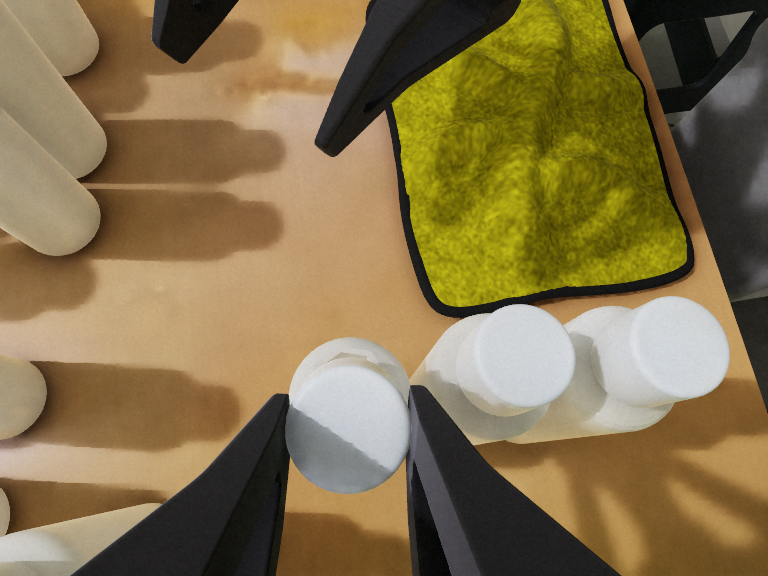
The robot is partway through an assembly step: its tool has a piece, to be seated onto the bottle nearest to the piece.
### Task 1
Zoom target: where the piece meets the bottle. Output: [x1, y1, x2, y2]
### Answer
[240, 300, 470, 530]
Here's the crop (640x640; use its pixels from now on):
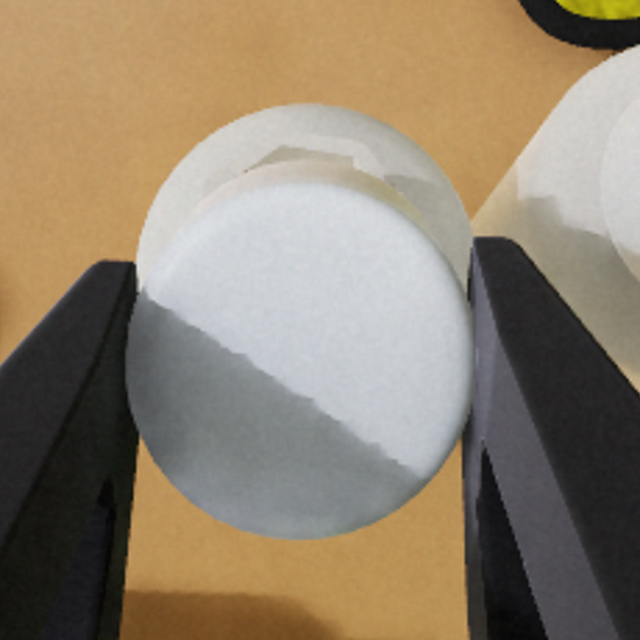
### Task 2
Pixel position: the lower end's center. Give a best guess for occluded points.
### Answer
(305,310)
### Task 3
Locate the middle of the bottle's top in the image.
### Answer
(304,239)
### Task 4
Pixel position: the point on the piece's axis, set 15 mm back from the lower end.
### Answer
(303,342)
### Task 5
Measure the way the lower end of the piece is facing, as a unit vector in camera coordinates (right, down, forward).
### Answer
[-0.05, 0.06, 1.00]
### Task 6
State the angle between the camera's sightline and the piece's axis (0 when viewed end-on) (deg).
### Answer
9
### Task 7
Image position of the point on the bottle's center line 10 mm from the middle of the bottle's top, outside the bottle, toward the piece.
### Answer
(303,226)
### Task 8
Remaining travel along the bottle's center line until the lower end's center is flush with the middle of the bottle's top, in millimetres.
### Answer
Can't tell exactly from nearly end-on: about 0 to 9 mm. A side view would settle it.
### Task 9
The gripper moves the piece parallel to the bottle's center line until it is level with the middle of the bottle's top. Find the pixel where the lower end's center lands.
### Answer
(305,312)
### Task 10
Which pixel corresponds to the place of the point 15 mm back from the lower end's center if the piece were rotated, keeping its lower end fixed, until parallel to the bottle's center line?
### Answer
(303,297)
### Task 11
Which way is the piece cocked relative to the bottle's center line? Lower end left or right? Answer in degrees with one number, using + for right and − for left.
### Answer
0
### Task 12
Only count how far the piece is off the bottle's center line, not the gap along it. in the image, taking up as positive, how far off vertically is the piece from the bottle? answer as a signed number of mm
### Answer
-6.2 mm
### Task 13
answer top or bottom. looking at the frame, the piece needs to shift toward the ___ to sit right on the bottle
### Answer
top
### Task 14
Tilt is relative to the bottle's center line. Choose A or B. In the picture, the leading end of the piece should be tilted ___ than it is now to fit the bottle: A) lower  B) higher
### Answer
A
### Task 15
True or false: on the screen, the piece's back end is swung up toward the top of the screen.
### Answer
False
